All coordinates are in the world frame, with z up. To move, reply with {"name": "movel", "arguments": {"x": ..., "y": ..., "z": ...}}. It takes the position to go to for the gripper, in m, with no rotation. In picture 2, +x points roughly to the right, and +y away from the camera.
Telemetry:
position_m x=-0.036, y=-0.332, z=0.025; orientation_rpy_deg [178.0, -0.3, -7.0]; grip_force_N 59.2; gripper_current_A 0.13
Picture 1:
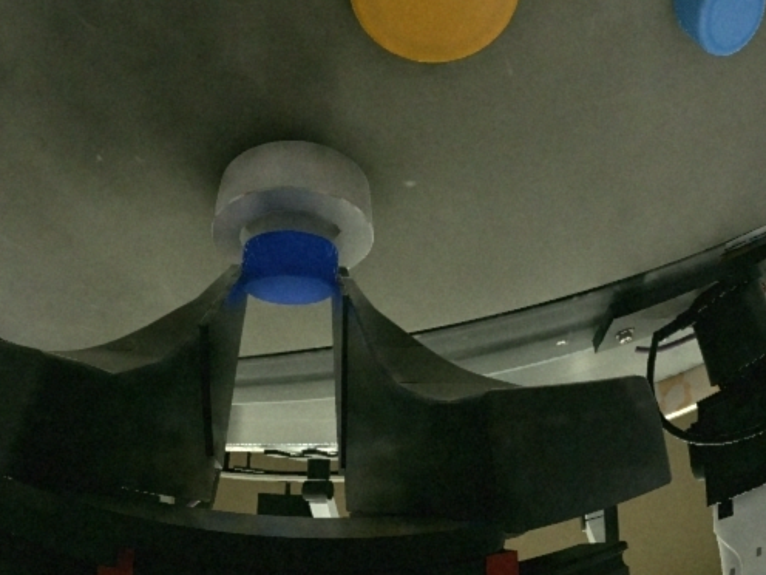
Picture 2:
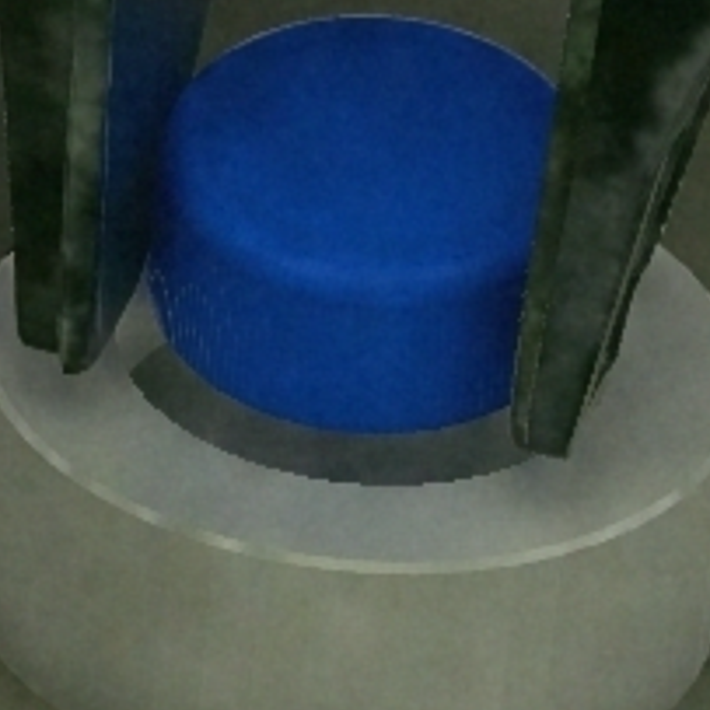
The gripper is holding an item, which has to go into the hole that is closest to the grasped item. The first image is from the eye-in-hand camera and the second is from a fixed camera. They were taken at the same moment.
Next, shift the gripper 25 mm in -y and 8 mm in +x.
{"name": "movel", "arguments": {"x": -0.028, "y": -0.357, "z": 0.025}}
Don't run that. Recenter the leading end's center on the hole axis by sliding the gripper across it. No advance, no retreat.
{"name": "movel", "arguments": {"x": -0.036, "y": -0.332, "z": 0.025}}
